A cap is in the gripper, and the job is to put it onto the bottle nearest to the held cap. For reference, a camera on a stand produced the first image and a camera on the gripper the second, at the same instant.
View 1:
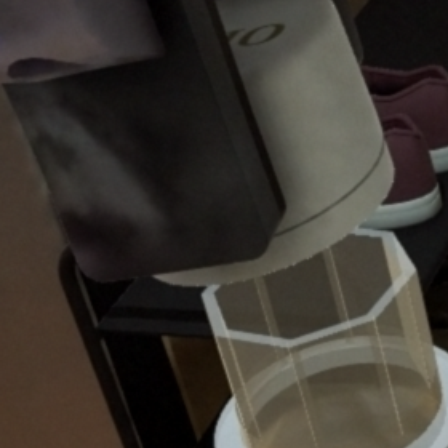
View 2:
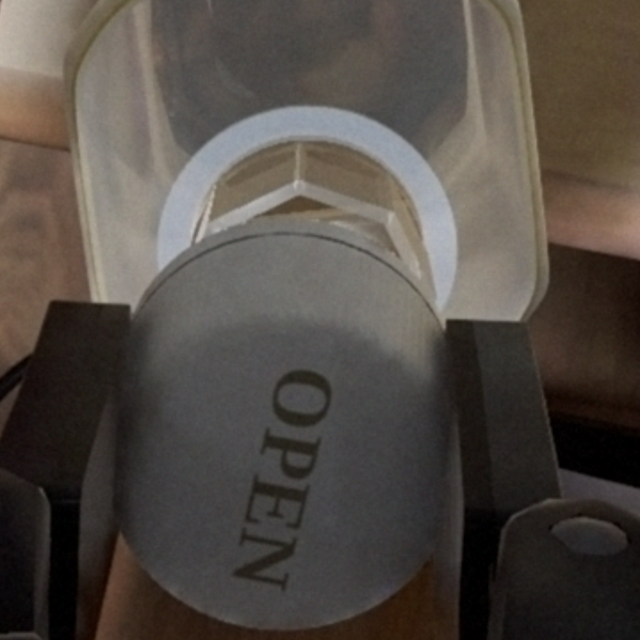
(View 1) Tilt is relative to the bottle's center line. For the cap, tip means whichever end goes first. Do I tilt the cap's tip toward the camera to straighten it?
No.
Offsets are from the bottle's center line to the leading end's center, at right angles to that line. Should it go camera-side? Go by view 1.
Yes.
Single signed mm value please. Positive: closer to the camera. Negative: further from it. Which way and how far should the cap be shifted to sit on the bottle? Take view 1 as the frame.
2.7
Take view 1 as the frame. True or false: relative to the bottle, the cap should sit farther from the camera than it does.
False
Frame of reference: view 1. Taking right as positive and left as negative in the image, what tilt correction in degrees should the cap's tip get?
-5°
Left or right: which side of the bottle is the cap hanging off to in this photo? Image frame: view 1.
left
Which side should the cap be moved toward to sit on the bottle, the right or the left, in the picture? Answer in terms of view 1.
right
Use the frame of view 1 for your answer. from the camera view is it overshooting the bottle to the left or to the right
to the left
